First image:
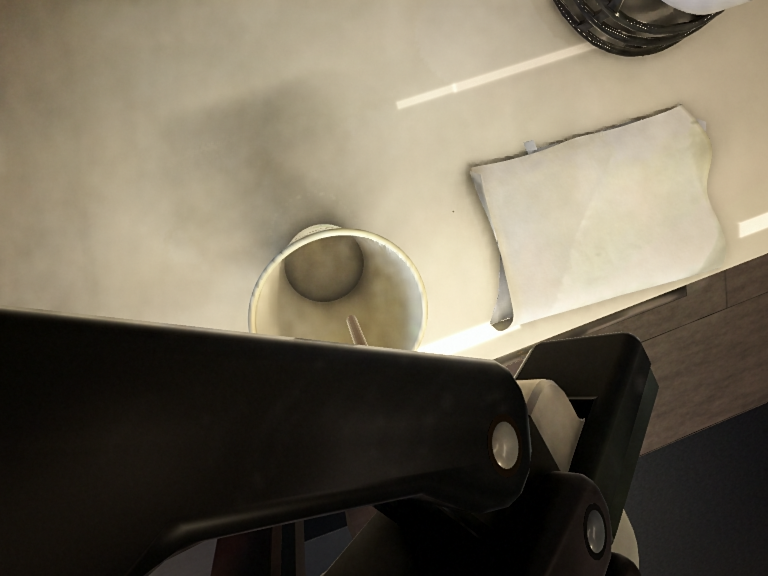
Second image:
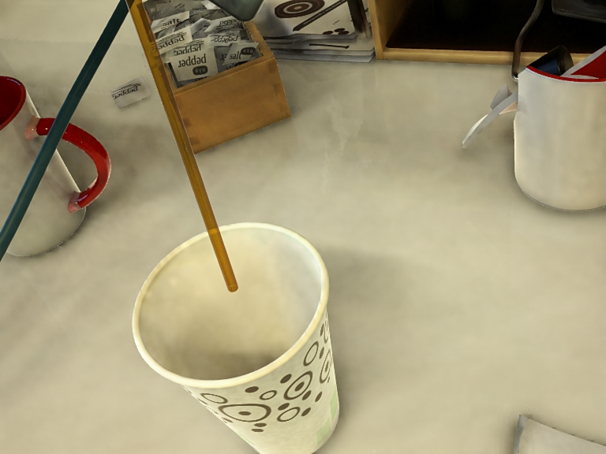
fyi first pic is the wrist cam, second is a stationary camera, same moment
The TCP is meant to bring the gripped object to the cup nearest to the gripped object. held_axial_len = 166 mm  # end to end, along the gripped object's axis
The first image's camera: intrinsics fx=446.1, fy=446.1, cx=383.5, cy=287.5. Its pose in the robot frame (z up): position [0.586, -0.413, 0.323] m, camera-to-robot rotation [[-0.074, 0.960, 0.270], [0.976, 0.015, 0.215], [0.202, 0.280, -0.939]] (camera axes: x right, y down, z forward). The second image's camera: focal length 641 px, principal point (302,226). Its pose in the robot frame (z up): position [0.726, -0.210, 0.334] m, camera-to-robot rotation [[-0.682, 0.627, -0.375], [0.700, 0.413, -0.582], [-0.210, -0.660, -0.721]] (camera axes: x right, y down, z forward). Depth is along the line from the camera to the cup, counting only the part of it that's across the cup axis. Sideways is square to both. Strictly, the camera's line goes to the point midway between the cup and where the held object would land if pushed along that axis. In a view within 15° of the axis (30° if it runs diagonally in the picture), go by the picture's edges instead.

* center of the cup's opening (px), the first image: (341,318)
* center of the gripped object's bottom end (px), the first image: (351,319)
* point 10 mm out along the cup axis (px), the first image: (343,325)
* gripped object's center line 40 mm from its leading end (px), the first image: (360,343)
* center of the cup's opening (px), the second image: (228,295)
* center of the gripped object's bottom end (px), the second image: (233,289)
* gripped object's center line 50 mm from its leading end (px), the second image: (202,199)
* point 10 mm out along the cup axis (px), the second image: (221,281)
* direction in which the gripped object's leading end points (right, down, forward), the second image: [0.17, 0.75, 0.64]
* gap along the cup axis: 5.7 mm
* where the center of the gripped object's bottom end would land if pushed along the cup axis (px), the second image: (237,296)
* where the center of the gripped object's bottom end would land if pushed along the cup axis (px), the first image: (349,315)

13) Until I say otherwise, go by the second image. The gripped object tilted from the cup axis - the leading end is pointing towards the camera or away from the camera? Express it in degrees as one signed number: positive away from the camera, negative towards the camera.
-5

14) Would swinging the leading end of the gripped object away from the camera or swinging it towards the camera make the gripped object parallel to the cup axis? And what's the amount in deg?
away, 5°

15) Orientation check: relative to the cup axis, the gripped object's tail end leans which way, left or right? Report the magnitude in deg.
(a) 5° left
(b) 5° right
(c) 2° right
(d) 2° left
b

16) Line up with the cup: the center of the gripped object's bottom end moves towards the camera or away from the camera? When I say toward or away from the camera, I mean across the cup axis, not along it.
away
